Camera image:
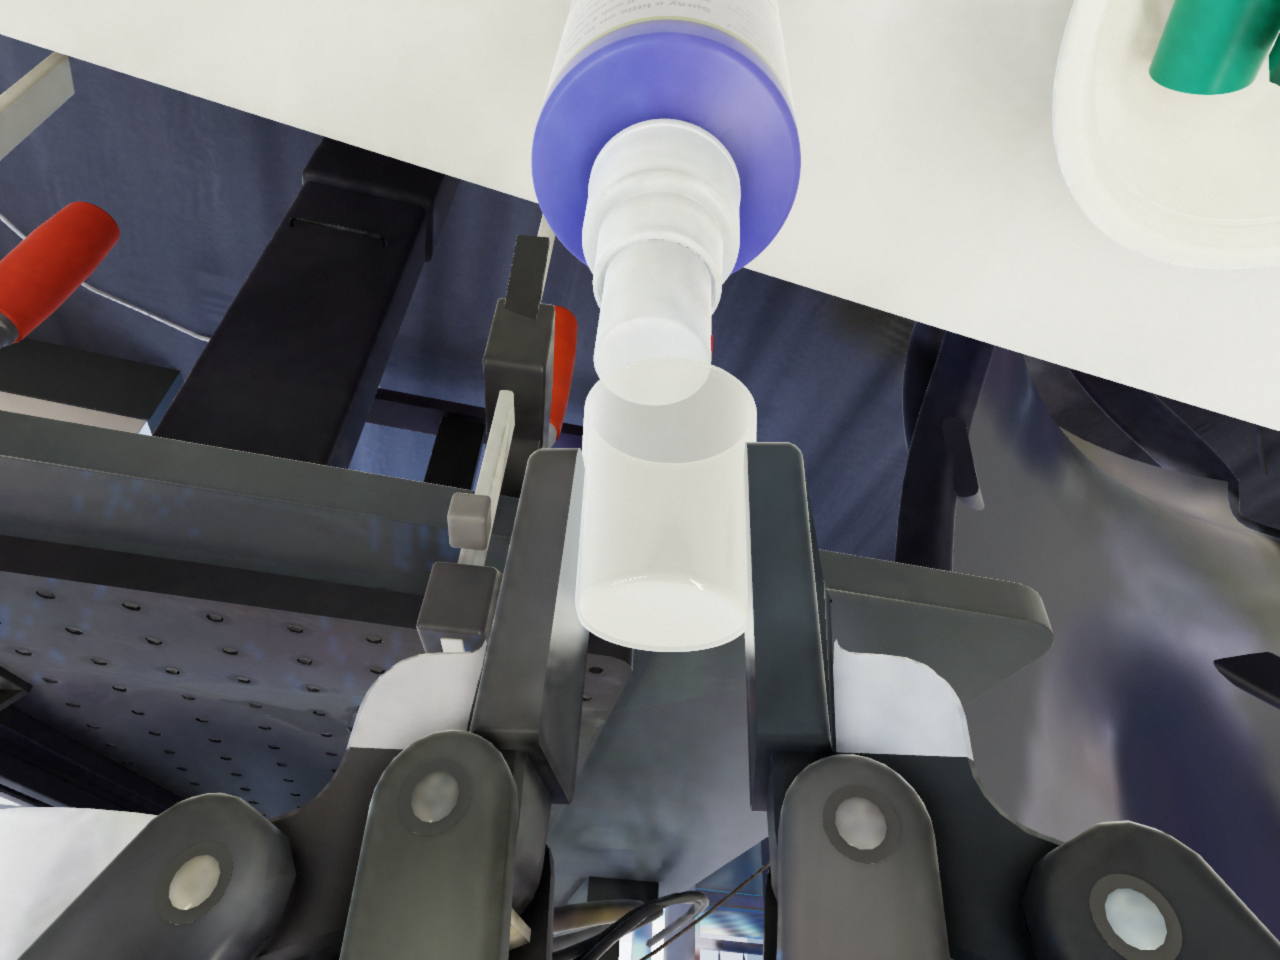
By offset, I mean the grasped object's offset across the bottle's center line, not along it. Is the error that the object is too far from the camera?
Yes
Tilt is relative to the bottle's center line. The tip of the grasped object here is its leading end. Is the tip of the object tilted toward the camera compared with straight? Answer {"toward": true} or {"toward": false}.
{"toward": true}
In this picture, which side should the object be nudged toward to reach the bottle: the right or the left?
It should be nudged toward the left.
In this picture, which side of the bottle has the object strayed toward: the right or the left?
It has strayed toward the right.
